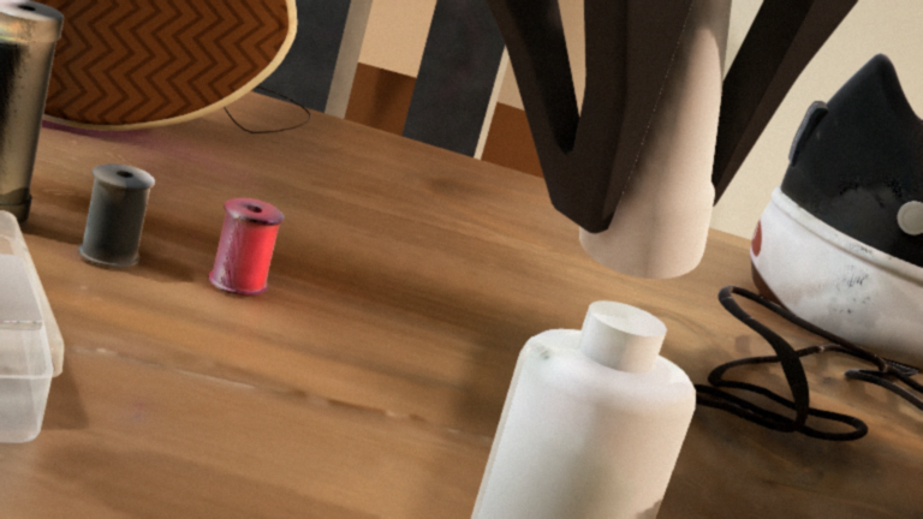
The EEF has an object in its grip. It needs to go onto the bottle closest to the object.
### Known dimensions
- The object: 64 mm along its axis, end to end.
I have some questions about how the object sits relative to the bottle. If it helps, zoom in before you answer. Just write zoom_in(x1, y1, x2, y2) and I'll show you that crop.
zoom_in(480, 20, 910, 450)
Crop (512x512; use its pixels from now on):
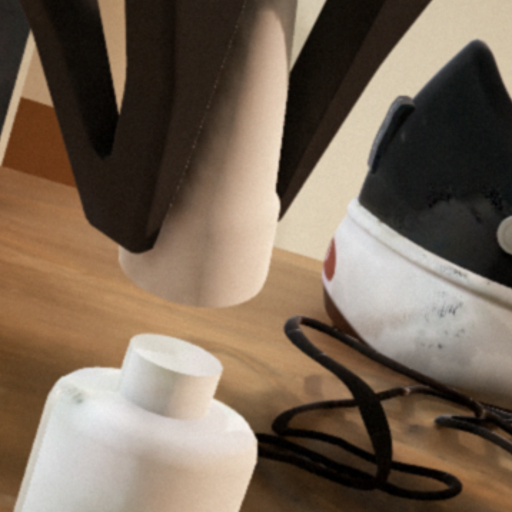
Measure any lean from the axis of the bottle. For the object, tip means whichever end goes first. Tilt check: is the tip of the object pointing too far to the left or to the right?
right
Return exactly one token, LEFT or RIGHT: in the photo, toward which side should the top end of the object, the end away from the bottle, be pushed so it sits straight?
RIGHT
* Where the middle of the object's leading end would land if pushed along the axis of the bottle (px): [164, 347]
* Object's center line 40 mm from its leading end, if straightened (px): [269, 29]
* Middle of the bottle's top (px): [176, 354]
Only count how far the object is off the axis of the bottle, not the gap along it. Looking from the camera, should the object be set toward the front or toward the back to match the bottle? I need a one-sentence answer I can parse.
It should be set toward the front.
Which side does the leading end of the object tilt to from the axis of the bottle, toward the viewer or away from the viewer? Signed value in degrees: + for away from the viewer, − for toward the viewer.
14
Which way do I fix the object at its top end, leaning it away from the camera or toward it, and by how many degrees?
Away from the camera, 14°
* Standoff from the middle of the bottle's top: 14 mm
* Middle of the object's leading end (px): [190, 267]
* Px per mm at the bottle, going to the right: 6.2
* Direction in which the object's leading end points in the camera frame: [-0.12, 0.84, 0.54]
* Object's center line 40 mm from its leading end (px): [242, 40]
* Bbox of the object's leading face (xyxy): [117, 229, 264, 308]
